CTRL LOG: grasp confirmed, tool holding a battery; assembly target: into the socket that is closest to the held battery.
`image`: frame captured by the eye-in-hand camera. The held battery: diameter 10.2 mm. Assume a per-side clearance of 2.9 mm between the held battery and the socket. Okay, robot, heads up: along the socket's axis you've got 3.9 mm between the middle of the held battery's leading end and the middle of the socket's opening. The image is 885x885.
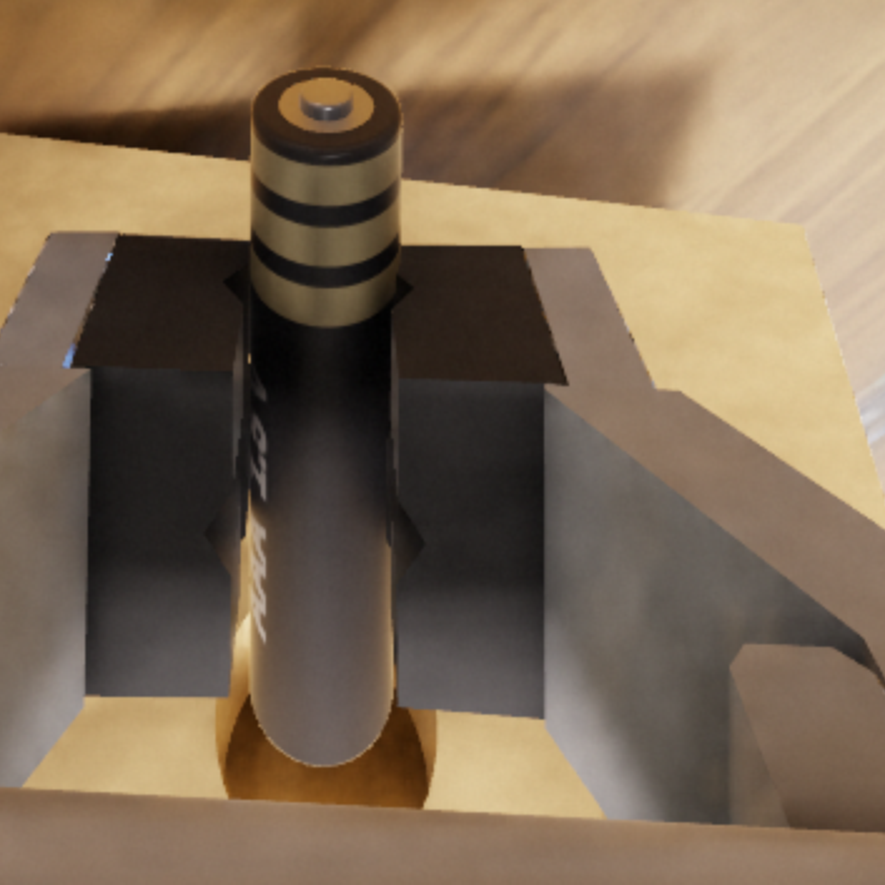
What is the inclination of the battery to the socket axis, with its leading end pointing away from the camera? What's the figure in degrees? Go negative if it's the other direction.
-22
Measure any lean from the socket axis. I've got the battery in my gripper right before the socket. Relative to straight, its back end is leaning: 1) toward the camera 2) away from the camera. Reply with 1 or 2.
2
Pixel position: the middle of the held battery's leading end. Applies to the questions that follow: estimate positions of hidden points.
(321, 686)
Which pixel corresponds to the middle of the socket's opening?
(325, 713)
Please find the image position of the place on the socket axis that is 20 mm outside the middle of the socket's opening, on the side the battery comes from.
(326, 586)
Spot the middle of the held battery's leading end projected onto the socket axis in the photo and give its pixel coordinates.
(325, 691)
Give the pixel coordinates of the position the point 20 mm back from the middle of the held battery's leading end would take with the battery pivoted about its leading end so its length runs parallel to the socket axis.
(321, 551)
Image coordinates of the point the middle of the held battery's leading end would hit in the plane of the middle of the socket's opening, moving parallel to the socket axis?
(321, 708)
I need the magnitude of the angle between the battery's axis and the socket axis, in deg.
22
